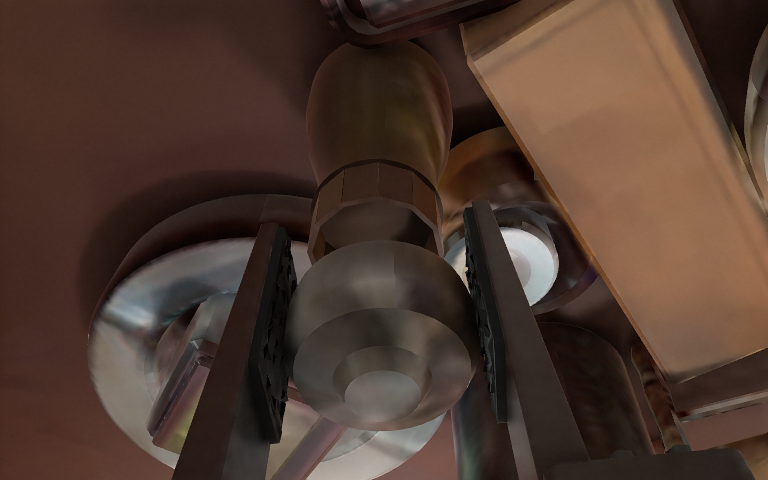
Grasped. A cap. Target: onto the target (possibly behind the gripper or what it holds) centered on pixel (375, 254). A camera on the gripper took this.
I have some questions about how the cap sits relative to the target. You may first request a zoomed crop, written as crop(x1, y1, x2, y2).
crop(100, 50, 530, 480)
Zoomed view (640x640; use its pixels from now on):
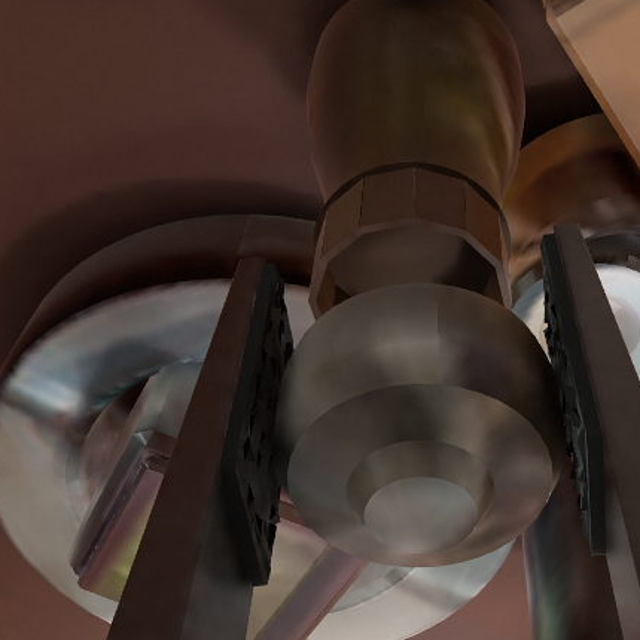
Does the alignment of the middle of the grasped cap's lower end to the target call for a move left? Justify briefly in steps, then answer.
Leading end at x=418, y=387, target at x=410, y=303
Gap along the axis ≈ 30.1 mm
Pushed straight on, it lands at x=420, y=275
Its miss has a component of 9.3 px right
Scale that way ≈ 5.58 px/mm
Offset = 9.3 / 5.58 = 1.7 mm
=> Yes
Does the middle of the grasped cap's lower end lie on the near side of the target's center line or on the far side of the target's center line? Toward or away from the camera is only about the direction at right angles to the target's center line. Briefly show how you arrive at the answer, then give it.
Leading end at x=418, y=387, target at x=410, y=303
Gap along the axis ≈ 30.1 mm
Pushed straight on, it lands at x=420, y=275
Its miss has a component of 28.5 px to the near side
Scale that way ≈ 4.52 px/mm
Offset = 28.5 / 4.52 = 6.3 mm
=> Near side
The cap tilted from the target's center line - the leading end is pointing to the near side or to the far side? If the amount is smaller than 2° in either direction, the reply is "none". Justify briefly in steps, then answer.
If it were straight, the cap would be seen about 41° from end-on
It's seen about 42° from end-on
Its tail end leans 42 - 41 = 1° to the far side, so its leading end points to the near side
=> none
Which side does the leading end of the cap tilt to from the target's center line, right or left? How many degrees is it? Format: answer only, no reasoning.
Left, 1°
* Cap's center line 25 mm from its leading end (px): x=420, y=510
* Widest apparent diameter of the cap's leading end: 265 px
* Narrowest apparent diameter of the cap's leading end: 196 px
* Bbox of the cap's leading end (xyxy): [285, 281, 550, 478]
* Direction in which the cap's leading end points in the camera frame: [-0.02, -0.60, 0.80]
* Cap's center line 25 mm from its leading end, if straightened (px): x=416, y=507
